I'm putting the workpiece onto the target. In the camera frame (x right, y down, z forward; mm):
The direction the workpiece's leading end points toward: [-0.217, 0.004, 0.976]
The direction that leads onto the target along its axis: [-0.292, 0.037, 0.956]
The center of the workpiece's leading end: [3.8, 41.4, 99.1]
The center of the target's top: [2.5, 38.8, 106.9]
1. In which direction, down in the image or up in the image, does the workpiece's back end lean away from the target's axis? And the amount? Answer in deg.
Down, 2 degrees

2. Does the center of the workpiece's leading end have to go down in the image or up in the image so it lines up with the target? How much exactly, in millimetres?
Up, 2.9 mm

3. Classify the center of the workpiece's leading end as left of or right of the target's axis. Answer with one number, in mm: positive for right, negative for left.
-1.0

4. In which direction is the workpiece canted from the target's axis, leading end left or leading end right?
Right
